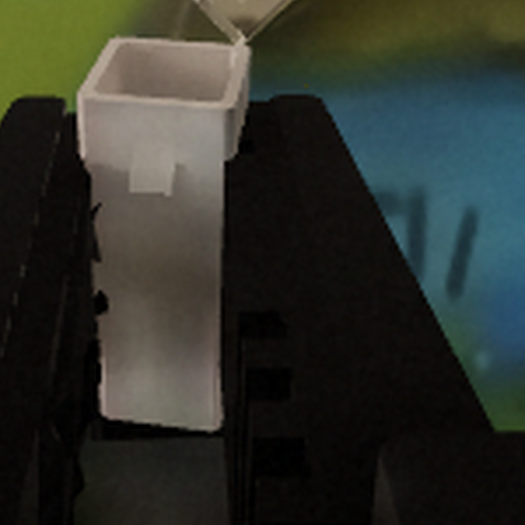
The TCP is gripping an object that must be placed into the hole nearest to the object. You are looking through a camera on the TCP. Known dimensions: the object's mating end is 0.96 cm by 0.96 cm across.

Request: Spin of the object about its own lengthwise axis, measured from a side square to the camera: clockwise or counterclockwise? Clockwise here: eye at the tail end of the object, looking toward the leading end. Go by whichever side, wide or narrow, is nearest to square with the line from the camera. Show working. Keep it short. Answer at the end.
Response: Across its leading end, its midline runs from [113, 375] to [227, 388]
Square to the camera, that would run from [111, 382] to [227, 381]
So it's rolled about 11° clockwise
Final answer: Clockwise
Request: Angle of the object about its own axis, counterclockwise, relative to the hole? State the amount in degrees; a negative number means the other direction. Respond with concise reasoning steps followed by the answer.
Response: Across its leading end, its midline runs from [113, 375] to [227, 388]
Matched to the hole, that would run from [111, 383] to [227, 380]
So it's rolled about 11° clockwise
Final answer: -11
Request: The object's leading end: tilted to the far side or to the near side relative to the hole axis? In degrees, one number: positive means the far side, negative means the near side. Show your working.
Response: If it were straight, the object would be seen about 64° from end-on
It's seen about 47° from end-on
Its tail end leans 64 - 47 = 17° to the near side, so its leading end points to the far side
Final answer: +17
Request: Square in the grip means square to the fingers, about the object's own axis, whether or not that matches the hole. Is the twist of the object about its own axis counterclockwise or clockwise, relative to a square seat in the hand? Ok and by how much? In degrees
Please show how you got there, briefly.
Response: Across its leading end, its midline runs from [113, 375] to [227, 388]
Square in the fingers, that would run from [111, 382] to [227, 381]
So it's rolled about 10° clockwise
Final answer: Clockwise, 10 degrees
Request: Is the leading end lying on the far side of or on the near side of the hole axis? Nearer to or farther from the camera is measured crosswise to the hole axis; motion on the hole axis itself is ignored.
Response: Near side
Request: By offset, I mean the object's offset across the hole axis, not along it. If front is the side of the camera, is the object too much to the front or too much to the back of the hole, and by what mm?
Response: Too much to the front, 2.2 mm.
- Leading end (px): [169, 381]
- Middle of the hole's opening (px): [166, 399]
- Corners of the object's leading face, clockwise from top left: [125, 337], [234, 349], [219, 432], [99, 417]
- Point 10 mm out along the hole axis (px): [164, 277]
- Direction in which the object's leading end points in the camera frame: [0.00, 0.89, 0.45]
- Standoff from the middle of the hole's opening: 2.5 mm
